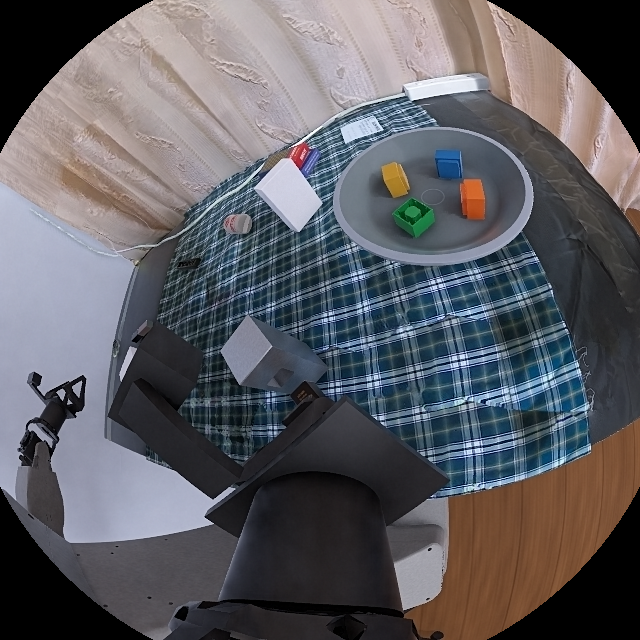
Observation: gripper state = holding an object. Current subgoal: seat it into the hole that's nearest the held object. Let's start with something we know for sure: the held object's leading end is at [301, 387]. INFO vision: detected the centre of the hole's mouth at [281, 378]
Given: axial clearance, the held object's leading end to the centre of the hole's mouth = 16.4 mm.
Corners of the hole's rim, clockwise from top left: [281, 367], [295, 371], [280, 387], [266, 385]
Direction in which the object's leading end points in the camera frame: [-0.62, -0.63, 0.47]
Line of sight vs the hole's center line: 59 degrees
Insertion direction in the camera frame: [-0.60, -0.56, 0.57]
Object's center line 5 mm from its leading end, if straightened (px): [304, 392]
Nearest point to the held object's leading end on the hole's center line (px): [291, 392]
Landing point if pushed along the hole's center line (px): [290, 374]

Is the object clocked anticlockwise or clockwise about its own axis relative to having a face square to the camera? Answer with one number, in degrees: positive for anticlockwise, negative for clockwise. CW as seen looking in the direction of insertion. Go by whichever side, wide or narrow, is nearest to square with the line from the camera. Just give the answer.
+20

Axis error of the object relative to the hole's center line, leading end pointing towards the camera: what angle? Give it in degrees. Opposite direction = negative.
+7
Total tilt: 7 degrees
